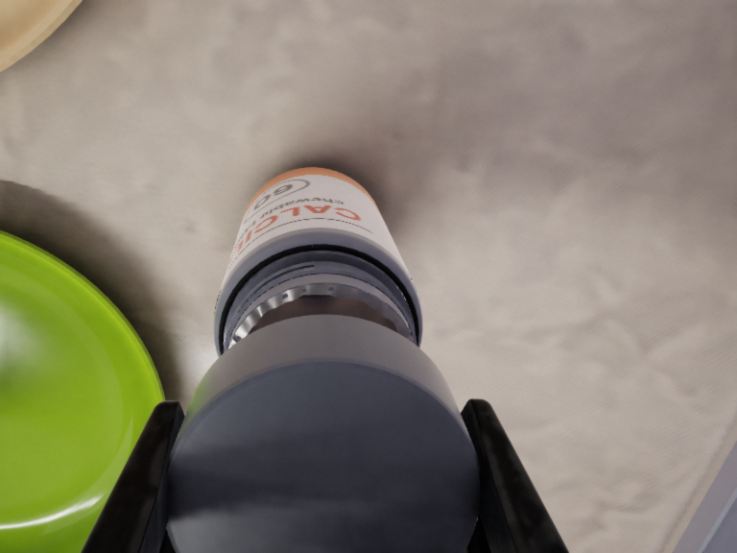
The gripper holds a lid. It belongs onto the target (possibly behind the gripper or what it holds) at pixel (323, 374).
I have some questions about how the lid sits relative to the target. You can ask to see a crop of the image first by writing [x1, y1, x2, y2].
[140, 150, 530, 540]
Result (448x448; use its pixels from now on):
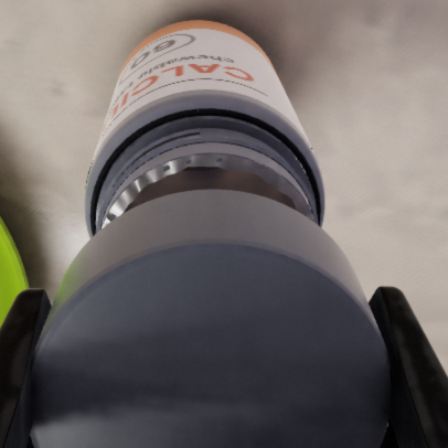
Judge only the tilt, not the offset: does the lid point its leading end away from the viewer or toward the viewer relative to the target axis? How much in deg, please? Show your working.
If it were straight, the lid would be seen about 35° from end-on
It's seen about 31° from end-on
Its tail end leans 35 - 31 = 4° toward the viewer, so its leading end points away from the viewer
So: away, 4°
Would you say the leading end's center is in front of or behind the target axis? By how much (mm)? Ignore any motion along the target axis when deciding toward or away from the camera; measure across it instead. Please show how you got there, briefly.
Leading end at (211, 337), target at (210, 258)
Gap along the axis ≈ 21.3 mm
Pushed straight on, it lands at (207, 268)
Its miss has a component of 9.8 px away from the viewer
Scale that way ≈ 4.84 px/mm
Offset = 9.8 / 4.84 = 2.0 mm
So: behind, 2.0 mm
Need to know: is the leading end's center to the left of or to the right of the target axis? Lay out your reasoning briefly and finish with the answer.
Leading end at (211, 337), target at (210, 258)
Gap along the axis ≈ 21.3 mm
Pushed straight on, it lands at (207, 268)
Its miss has a component of 3.7 px to the left
Scale that way ≈ 5.5 px/mm
Offset = 3.7 / 5.5 = 0.7 mm
So: left
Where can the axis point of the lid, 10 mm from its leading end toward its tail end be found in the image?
(212, 375)
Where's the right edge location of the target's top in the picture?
(321, 250)
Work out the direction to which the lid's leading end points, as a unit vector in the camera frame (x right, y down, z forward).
[-0.07, -0.29, 0.95]
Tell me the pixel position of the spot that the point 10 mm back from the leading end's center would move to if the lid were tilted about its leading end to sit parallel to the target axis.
(214, 378)
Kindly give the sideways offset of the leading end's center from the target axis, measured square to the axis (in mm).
2.1 mm
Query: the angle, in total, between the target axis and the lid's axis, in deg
4°
